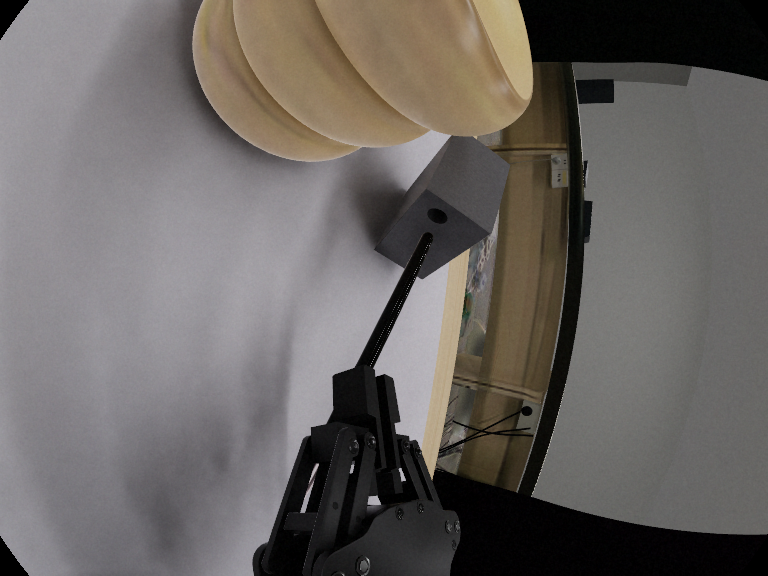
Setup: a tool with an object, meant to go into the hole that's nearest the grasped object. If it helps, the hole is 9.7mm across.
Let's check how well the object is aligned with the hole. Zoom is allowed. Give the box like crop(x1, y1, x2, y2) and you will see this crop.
crop(380, 160, 490, 270)
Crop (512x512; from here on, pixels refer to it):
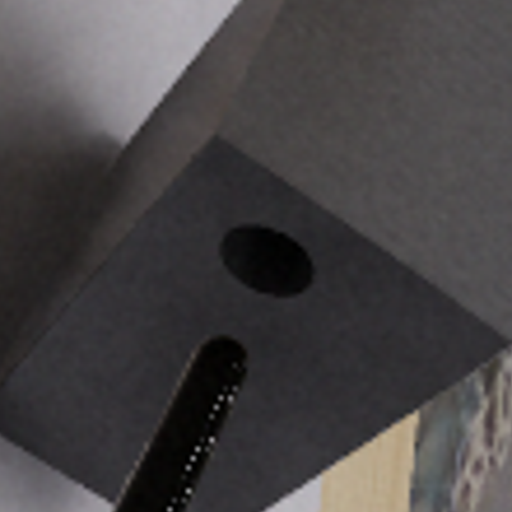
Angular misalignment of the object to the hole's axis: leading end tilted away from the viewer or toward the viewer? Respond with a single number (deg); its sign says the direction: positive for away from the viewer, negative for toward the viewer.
-8
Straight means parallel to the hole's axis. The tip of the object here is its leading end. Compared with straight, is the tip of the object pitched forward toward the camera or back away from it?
The tip is pitched forward toward the camera.
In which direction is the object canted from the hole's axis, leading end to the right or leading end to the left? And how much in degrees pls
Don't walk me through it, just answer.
right, 1°
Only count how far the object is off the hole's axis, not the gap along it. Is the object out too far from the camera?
Yes
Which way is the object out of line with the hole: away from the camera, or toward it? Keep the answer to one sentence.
It is out of line away from the camera.
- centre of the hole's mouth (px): (266, 261)
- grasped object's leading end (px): (231, 340)
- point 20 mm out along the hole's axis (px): (196, 416)
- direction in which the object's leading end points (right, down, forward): [0.43, -0.86, 0.27]
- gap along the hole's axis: 6 mm
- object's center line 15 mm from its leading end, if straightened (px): (178, 458)
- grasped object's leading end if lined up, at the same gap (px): (247, 304)
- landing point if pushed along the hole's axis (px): (251, 298)
